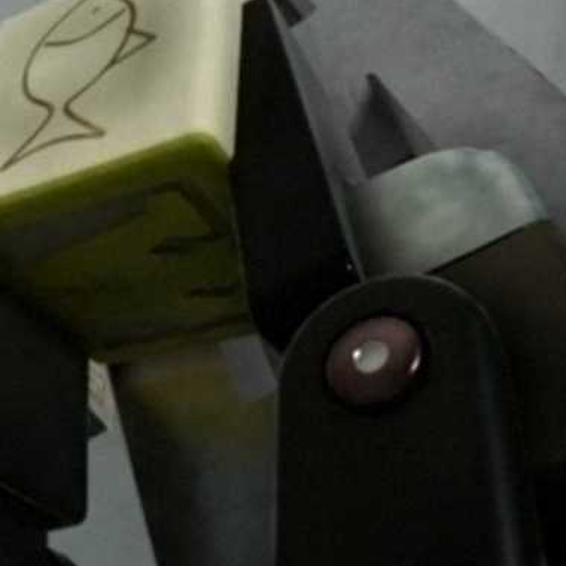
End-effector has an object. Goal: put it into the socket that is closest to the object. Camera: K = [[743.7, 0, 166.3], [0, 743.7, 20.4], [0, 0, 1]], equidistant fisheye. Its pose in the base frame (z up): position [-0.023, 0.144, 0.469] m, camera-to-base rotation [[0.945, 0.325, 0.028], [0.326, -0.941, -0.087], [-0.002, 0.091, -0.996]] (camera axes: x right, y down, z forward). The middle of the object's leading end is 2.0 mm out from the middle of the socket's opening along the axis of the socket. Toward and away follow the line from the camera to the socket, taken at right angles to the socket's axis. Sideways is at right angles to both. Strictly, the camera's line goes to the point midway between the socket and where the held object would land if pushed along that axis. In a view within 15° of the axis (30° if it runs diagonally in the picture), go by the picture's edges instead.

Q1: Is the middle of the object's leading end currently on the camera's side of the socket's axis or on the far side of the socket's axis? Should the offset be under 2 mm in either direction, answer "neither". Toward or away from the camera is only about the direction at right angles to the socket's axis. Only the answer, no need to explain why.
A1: Far side

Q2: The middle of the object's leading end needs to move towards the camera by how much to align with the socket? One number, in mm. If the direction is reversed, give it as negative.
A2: +6.4

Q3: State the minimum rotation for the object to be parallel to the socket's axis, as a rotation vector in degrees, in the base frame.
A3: [1, 0, 1]

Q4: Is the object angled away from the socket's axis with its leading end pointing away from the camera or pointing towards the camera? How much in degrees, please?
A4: Towards, 1°

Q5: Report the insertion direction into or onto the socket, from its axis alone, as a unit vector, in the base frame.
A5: [0.72, -0.53, -0.45]

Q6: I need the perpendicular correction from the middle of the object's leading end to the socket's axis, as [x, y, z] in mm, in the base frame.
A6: [7.9, 7.0, 4.5]

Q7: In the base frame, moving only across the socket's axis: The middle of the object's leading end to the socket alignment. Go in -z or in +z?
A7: +z

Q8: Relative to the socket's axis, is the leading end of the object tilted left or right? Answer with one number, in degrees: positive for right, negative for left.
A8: -1

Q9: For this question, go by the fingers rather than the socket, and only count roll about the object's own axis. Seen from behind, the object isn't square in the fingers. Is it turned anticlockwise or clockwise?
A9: clockwise

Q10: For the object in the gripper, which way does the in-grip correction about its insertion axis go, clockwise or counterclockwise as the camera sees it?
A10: counterclockwise

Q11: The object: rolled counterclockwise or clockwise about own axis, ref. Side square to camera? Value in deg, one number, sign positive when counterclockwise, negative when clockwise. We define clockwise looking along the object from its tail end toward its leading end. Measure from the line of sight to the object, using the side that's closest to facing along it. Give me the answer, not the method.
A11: -33

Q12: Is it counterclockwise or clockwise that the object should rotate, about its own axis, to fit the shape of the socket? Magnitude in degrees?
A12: Counterclockwise, 21°

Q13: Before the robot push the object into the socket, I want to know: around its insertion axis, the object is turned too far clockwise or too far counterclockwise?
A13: Too far clockwise
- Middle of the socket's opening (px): [318, 222]
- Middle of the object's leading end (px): [221, 234]
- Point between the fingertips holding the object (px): [140, 146]
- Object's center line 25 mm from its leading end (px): [104, 94]
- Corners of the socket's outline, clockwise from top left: [167, 203], [372, 71], [513, 239], [242, 407]
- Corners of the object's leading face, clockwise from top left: [129, 170], [330, 104], [350, 319], [97, 368]
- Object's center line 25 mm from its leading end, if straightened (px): [101, 98]
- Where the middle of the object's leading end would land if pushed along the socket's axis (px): [228, 242]
